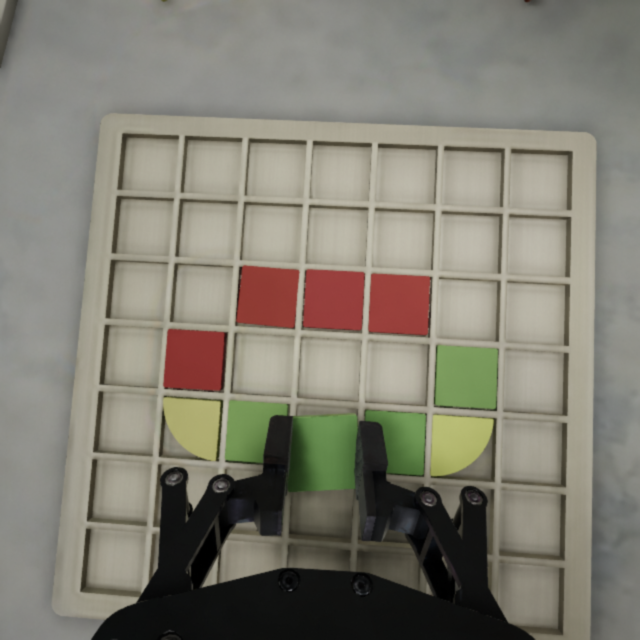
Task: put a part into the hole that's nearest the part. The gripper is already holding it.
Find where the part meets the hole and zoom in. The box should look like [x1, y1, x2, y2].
[260, 350, 400, 490]
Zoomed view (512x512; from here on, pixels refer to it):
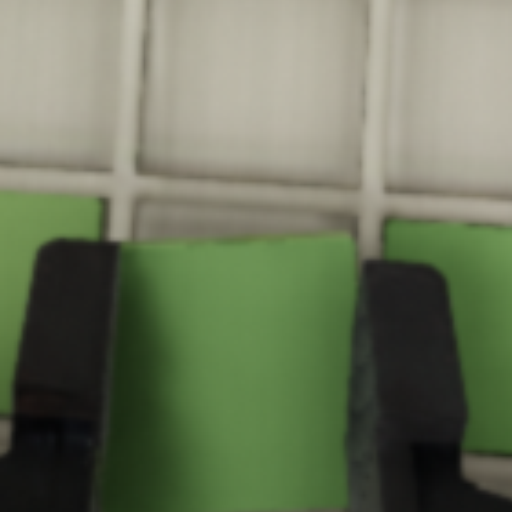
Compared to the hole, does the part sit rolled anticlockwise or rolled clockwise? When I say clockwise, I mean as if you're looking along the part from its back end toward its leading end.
Anticlockwise
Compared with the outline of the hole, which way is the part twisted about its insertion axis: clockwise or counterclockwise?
It's twisted counterclockwise.
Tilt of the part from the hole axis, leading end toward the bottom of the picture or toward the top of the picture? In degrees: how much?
1° down
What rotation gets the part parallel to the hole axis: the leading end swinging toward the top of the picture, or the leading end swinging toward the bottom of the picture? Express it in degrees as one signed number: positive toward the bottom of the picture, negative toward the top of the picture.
-1
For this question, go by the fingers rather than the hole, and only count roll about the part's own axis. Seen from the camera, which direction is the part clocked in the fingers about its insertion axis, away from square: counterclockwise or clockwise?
counterclockwise
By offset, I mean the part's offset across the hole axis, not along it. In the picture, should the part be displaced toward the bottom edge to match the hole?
Yes
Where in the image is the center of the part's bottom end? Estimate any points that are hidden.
(228, 367)
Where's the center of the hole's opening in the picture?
(239, 321)
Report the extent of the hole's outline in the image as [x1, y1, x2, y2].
[118, 199, 360, 446]
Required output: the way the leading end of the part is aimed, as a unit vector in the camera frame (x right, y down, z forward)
[-0.03, 0.07, 1.00]
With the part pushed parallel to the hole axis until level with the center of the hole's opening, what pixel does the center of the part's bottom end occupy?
(234, 308)
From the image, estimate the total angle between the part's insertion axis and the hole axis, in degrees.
4
